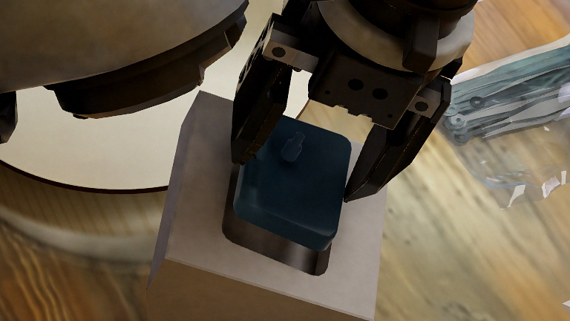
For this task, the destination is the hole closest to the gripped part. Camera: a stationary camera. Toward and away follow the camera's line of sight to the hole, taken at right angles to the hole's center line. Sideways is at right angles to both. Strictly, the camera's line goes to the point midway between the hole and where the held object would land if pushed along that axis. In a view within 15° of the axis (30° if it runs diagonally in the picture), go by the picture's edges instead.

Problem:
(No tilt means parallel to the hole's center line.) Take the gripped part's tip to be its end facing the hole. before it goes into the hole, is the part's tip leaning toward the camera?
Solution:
yes

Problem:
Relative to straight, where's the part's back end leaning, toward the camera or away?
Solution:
It's leaning away from the camera.

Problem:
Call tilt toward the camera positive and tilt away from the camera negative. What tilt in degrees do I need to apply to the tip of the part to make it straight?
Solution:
-3°

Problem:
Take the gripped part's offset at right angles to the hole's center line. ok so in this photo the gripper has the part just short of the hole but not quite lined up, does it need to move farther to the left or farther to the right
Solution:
farther to the right

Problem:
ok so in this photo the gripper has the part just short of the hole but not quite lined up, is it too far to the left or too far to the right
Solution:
too far to the left

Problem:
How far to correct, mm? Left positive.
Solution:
-2 mm

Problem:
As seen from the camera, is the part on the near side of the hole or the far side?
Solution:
far

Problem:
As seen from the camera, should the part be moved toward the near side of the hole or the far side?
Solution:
near

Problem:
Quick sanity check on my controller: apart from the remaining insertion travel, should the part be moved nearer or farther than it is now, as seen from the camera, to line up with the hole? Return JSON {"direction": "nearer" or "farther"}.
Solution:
{"direction": "nearer"}
